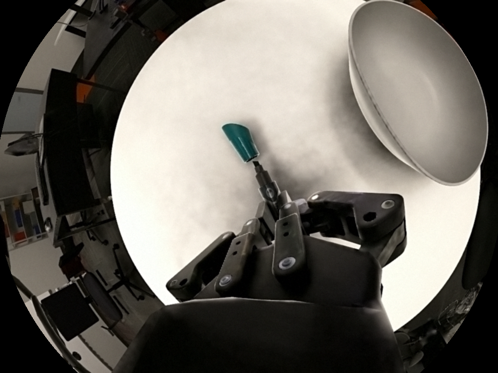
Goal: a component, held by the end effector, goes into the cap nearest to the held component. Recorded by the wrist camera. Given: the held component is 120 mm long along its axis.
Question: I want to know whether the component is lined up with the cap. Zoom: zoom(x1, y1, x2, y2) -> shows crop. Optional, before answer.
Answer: zoom(200, 120, 300, 220)
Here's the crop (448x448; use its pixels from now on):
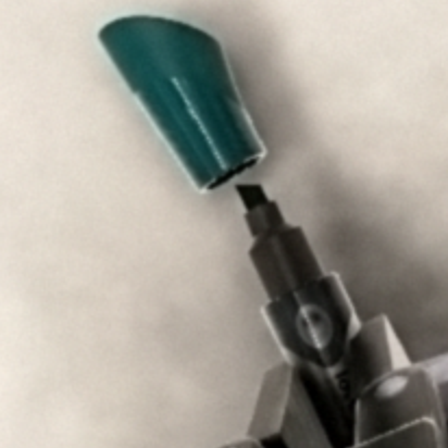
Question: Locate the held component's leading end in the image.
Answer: x=242, y=183
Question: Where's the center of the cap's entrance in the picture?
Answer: x=233, y=173
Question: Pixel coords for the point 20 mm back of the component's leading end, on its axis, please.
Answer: x=285, y=272
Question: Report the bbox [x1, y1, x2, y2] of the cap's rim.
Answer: [204, 155, 261, 190]
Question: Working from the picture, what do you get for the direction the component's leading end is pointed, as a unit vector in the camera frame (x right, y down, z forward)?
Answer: [-0.42, -0.90, 0.08]
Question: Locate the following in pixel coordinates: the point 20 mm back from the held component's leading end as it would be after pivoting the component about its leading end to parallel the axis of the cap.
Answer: x=293, y=268
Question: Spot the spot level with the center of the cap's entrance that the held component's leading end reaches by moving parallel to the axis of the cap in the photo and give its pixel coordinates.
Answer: x=234, y=169
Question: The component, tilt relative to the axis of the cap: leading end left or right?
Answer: right
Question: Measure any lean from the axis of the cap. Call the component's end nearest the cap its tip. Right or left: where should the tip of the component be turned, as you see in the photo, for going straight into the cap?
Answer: left
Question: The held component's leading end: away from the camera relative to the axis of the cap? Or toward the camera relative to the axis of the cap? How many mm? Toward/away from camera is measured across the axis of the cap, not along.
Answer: Unclear from this view: probably between 8 mm toward and 9 mm away. I'd look again from closer, or from another side.
